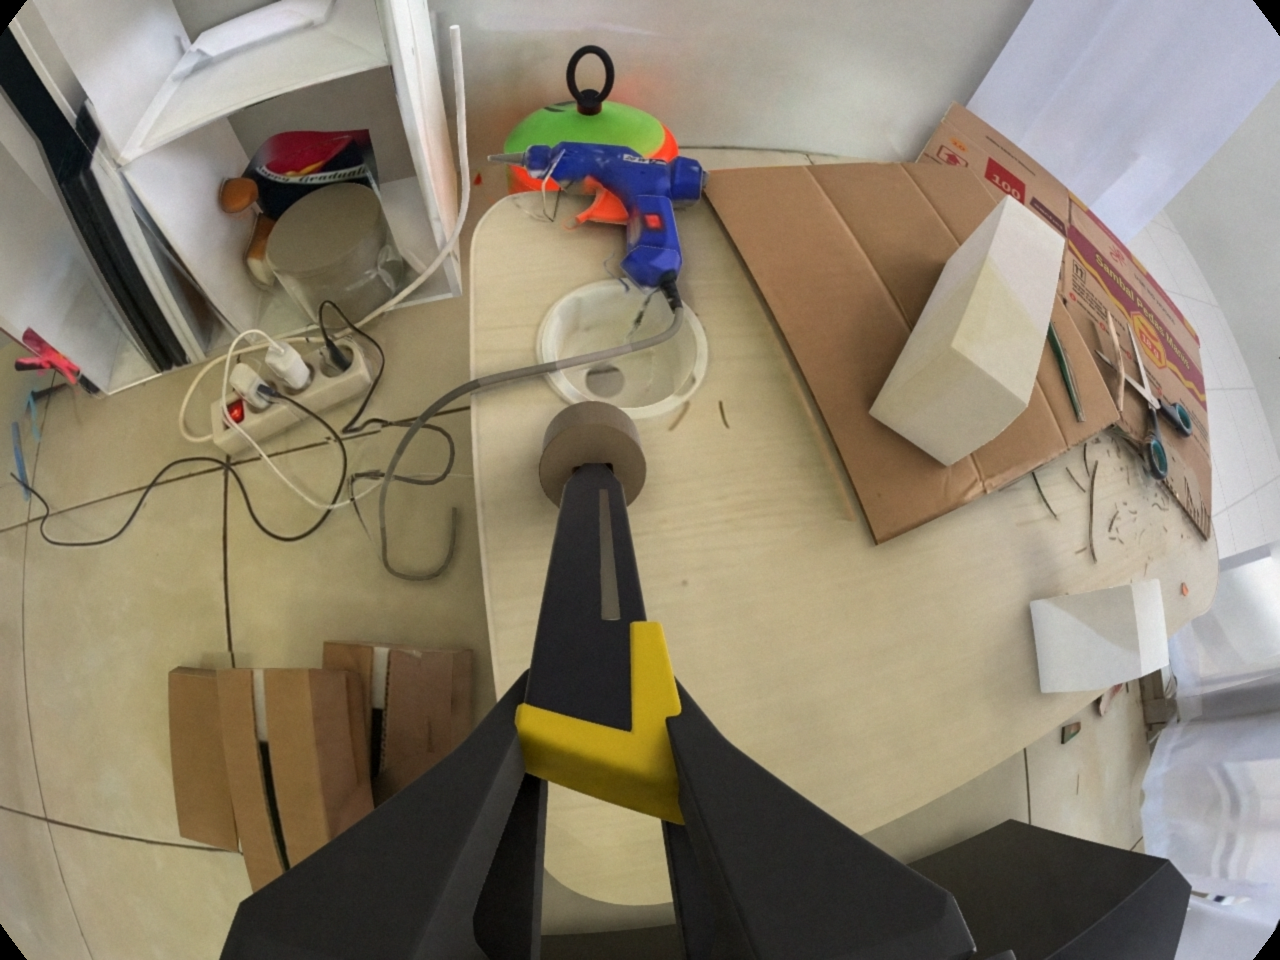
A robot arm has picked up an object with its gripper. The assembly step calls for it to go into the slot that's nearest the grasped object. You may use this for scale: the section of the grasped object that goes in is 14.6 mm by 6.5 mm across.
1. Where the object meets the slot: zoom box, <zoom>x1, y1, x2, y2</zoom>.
<zoom>500, 410, 660, 570</zoom>
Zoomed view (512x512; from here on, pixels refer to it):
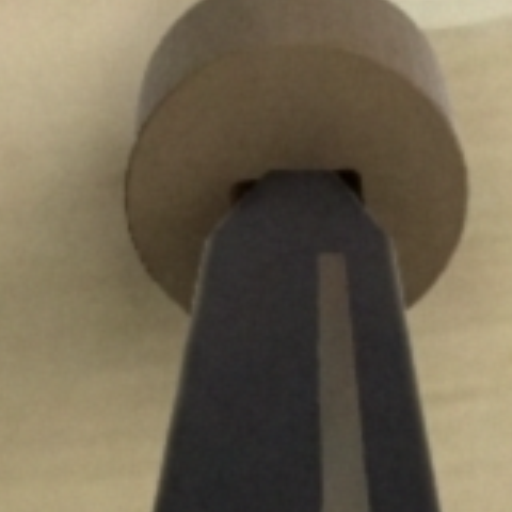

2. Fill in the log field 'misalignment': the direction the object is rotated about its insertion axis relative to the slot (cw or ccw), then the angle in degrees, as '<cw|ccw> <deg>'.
cw 7

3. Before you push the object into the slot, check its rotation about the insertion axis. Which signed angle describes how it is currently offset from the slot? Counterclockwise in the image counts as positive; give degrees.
-7°

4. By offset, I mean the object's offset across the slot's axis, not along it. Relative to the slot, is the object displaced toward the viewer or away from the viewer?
Toward the viewer

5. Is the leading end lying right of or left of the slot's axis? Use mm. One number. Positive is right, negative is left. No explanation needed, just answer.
0

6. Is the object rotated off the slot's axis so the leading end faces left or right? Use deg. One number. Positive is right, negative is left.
1

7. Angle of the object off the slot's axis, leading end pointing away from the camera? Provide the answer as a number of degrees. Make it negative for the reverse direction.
5

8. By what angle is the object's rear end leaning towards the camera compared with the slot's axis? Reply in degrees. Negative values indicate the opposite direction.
5

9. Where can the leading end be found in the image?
[300, 179]

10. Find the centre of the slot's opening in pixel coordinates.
[297, 202]

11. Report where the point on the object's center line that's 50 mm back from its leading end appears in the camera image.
[298, 382]

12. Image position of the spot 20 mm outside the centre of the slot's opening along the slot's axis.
[300, 288]

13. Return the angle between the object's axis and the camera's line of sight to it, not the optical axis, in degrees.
21°

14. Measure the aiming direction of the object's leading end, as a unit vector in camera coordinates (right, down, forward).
[-0.08, -0.37, 0.92]

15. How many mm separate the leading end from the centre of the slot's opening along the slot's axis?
1 mm

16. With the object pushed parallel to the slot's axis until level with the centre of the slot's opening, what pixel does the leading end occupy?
[300, 174]

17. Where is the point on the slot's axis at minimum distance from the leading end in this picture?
[297, 208]
